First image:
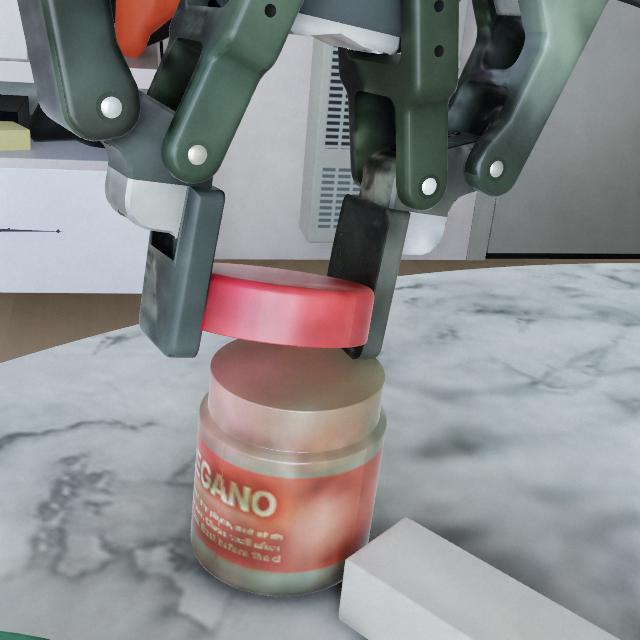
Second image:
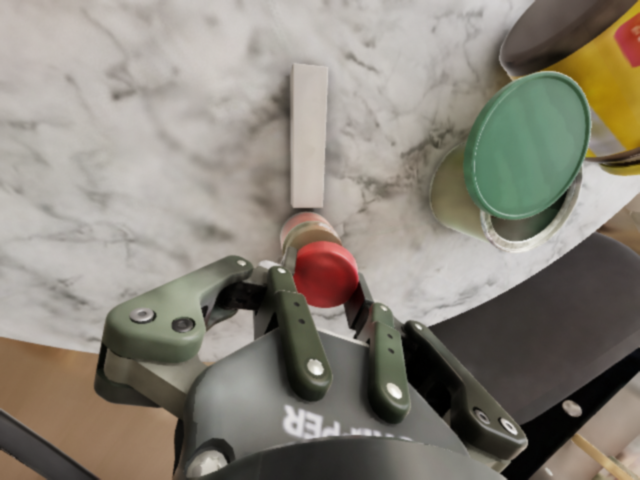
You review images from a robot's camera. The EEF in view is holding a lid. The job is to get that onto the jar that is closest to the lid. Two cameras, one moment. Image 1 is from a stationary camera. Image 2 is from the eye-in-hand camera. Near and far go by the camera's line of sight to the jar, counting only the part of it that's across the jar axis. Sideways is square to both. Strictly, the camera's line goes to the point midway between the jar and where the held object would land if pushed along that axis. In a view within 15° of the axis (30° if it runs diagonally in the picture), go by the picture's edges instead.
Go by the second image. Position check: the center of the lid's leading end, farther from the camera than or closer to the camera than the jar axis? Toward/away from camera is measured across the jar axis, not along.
Farther
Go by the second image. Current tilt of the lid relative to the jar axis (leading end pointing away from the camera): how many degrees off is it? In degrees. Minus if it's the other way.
-0.8
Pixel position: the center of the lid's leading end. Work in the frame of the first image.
[272, 328]
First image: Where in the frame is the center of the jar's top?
[298, 366]
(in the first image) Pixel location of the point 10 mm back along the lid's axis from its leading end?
[277, 286]
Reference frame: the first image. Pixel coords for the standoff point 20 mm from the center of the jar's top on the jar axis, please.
[304, 288]
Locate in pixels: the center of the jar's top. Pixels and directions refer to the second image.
[315, 258]
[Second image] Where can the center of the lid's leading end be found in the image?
[324, 270]
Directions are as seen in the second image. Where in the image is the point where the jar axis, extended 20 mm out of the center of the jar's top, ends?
[322, 270]
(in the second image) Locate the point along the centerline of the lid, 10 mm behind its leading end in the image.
[323, 279]
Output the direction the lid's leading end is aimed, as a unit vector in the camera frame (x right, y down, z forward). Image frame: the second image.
[0.04, -0.44, 0.89]
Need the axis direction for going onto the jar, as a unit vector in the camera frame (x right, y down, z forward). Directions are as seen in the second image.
[-0.21, -0.31, 0.93]
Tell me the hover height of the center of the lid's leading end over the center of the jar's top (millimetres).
9.0 mm
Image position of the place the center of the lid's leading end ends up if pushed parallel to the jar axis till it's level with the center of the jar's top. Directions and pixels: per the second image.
[321, 265]
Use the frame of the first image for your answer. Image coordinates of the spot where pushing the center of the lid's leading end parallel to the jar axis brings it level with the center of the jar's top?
[270, 362]
